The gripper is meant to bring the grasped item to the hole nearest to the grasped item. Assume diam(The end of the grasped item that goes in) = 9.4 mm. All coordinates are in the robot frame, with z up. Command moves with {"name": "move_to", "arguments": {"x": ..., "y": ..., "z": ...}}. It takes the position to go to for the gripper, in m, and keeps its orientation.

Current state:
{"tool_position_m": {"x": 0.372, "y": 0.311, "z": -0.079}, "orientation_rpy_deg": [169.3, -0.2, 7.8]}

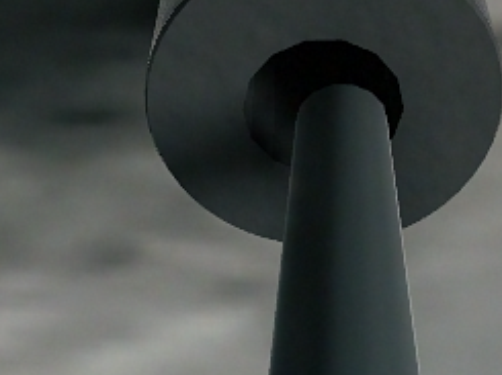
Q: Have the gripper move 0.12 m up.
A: {"name": "move_to", "arguments": {"x": 0.372, "y": 0.311, "z": 0.041}}
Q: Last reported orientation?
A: [169.3, -0.2, 7.8]
